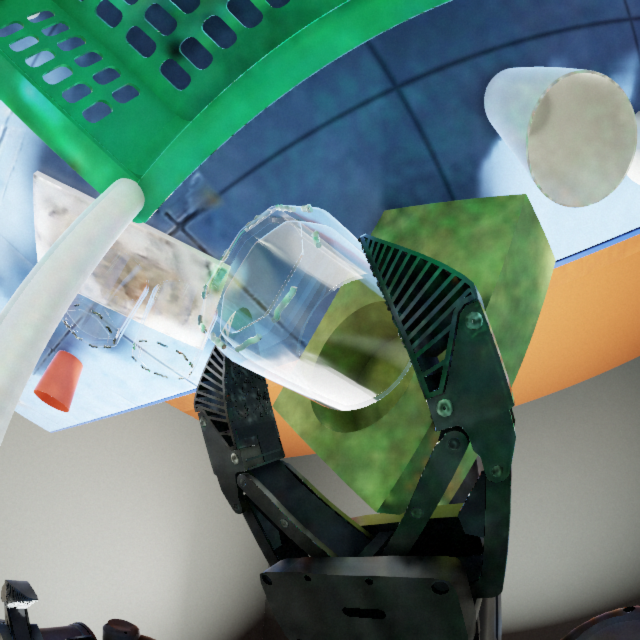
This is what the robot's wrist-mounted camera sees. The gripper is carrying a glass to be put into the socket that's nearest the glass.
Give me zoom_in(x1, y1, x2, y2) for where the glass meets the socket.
zoom_in(190, 230, 520, 560)
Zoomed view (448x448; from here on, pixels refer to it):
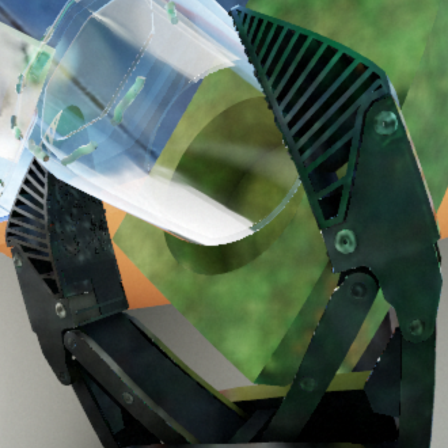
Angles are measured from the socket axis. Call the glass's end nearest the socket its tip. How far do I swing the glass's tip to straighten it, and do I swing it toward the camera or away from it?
14°, toward the camera
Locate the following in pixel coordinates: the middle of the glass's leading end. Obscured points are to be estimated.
(220, 146)
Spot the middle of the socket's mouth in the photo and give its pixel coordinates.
(228, 180)
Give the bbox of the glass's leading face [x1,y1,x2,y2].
[144, 59, 314, 245]
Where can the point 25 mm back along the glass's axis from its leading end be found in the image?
(180, 119)
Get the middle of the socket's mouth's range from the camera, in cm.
17.0 cm
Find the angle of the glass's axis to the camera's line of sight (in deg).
40
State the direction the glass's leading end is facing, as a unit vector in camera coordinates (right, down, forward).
[0.60, 0.40, 0.69]
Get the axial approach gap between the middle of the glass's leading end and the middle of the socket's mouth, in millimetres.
12.2
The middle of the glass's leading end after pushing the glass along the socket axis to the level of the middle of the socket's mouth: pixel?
(241, 160)
